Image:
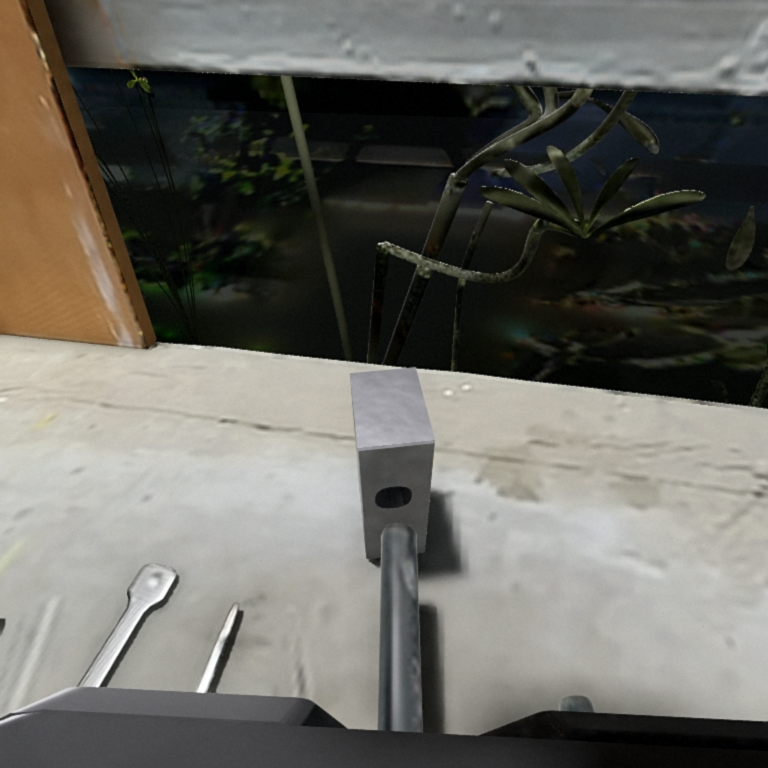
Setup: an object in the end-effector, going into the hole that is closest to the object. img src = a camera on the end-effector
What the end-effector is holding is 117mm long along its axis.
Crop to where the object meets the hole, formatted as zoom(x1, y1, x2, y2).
zoom(290, 400, 520, 630)
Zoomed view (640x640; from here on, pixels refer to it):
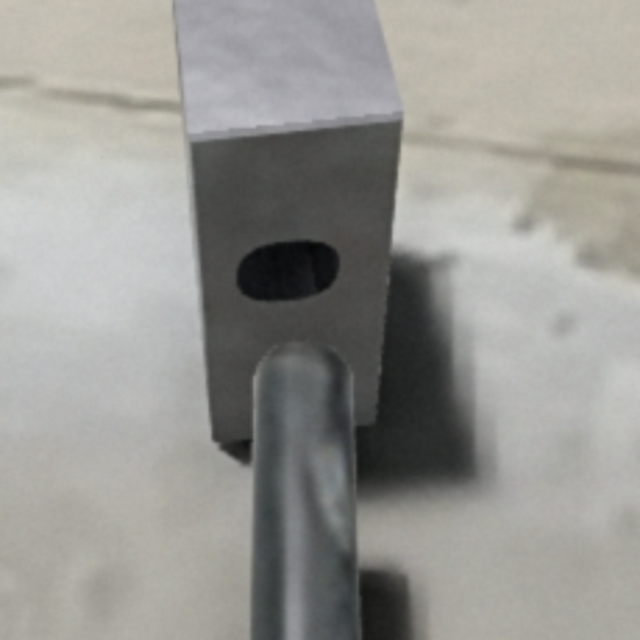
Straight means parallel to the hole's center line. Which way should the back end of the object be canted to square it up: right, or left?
It should be canted right.
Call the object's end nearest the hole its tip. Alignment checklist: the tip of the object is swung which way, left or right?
right
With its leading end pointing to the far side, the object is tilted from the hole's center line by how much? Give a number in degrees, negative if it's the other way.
-4.6
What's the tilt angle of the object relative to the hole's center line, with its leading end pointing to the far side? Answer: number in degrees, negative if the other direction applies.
-4.6
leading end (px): (302, 354)
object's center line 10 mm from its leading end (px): (303, 464)
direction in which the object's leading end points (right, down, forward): [0.02, -0.74, 0.67]
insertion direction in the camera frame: [-0.12, -0.67, 0.73]
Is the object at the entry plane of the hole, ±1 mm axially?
no
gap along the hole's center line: 10 mm
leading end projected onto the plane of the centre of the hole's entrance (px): (288, 266)
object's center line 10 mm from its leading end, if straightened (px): (319, 459)
